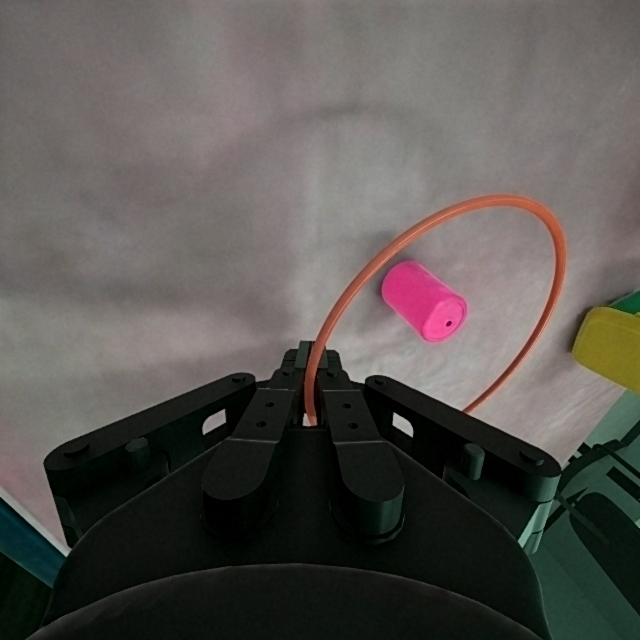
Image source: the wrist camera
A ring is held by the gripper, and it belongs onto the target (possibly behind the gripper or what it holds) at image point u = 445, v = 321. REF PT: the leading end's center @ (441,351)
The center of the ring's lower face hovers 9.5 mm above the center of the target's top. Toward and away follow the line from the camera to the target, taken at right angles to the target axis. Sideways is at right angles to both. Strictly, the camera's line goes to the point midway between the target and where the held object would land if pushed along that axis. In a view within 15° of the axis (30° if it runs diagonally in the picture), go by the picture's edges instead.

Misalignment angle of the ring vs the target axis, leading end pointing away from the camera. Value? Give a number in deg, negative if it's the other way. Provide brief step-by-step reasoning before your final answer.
Leading end at (441,351)
10 mm back along its center line: (456,364)
If it were straight, that would be at (455,364)
The difference has a component of 0.7 px away from the camera
At about 1.21 px/mm, that's 0.7 / 1.21 = 0.6 mm
Its tail end leans asin(0.6 / 10) = 3° that way, so its leading end points towards the camera
=> -3
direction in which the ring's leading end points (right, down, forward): [-0.37, -0.51, 0.78]
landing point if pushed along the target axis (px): (429,341)
